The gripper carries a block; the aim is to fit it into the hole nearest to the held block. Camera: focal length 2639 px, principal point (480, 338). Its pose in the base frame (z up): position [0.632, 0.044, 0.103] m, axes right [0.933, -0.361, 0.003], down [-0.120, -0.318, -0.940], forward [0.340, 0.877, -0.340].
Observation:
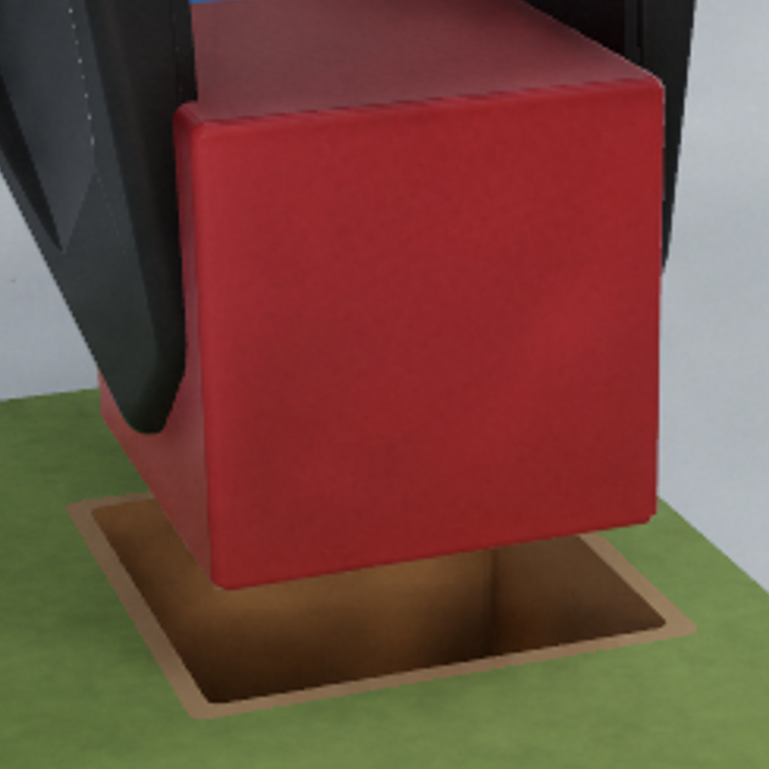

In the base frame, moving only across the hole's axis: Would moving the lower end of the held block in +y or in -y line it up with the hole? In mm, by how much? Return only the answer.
0.5 mm -y

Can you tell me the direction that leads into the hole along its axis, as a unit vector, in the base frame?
[0.00, 0.00, -1.00]
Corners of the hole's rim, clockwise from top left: (87, 508), (490, 450), (671, 626), (209, 706)
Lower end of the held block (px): (366, 471)

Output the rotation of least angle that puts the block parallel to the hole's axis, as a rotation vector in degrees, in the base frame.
[0, 0, 0]

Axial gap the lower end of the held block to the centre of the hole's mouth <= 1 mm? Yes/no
No
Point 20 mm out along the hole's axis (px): (361, 275)

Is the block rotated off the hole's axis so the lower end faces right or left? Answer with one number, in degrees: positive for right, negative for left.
0.4
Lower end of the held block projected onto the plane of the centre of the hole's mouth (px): (367, 560)

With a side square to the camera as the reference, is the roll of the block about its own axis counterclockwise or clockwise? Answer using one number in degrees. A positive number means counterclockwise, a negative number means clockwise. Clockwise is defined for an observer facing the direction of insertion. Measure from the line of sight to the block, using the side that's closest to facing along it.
18.0
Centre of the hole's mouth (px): (365, 564)

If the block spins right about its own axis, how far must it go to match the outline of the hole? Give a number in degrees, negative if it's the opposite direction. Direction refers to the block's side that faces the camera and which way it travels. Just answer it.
0.4
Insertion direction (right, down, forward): [0.00, 0.94, 0.34]

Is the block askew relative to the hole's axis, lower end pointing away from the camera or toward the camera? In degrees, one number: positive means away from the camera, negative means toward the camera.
0.2
